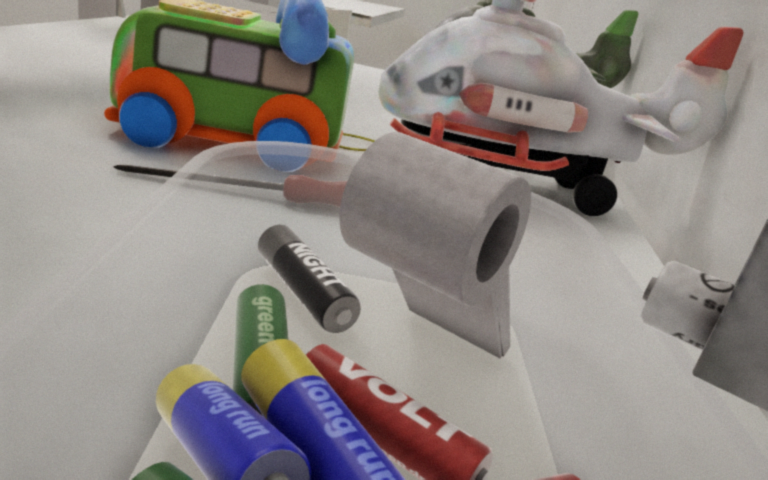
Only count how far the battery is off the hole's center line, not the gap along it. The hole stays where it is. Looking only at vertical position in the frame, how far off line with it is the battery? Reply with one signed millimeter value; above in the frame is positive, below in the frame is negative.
+4 mm

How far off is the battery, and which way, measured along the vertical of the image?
4 mm toward the top

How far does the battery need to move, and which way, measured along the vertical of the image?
4 mm toward the bottom

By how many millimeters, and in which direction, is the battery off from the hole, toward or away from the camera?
5 mm toward the camera
